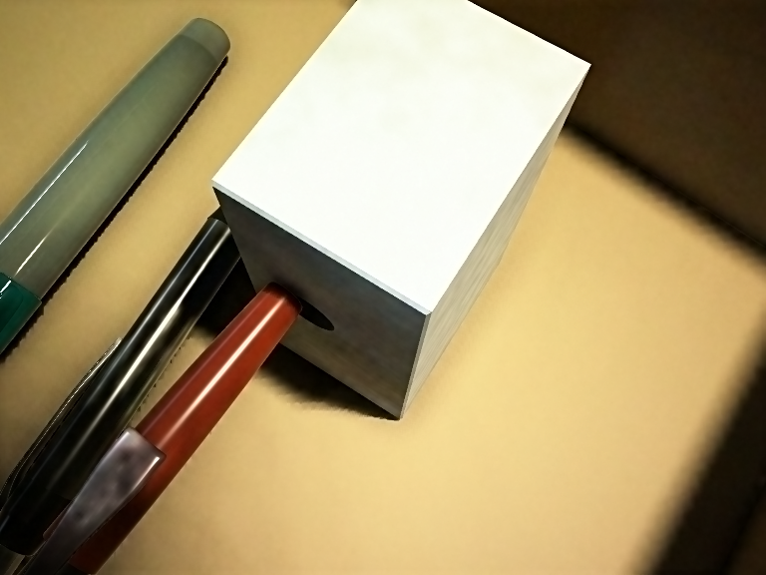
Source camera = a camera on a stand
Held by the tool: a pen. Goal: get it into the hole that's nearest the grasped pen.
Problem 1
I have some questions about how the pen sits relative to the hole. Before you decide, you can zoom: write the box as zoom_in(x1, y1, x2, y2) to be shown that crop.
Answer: zoom_in(100, 150, 390, 440)
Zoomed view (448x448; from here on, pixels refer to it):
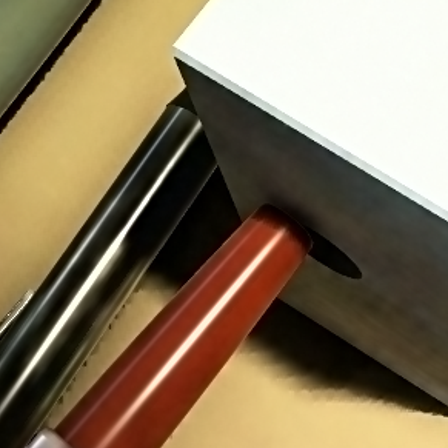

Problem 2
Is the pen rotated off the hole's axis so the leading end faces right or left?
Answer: right

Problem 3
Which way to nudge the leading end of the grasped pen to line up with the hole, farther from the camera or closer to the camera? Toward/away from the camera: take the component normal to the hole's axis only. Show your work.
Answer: Leading end at [290, 222], hole at [318, 248]
Gap along the axis ≈ 0.8 mm
Pushed straight in, it lands at [293, 216]
Its miss has a component of 11.3 px closer to the camera
Scale that way ≈ 1.86 px/mm
Offset = 11.3 / 1.86 = 6.1 mm
So: farther

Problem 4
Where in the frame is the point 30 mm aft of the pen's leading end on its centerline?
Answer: [118, 427]

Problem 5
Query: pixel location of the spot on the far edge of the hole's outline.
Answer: [311, 256]

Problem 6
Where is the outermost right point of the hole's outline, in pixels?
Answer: [361, 278]

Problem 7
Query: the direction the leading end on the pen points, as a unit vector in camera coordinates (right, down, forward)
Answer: [0.60, -0.76, 0.27]

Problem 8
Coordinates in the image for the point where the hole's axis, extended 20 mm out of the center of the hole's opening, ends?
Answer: [222, 383]

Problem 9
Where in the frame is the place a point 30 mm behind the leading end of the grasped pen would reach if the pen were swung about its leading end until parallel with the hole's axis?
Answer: [133, 438]
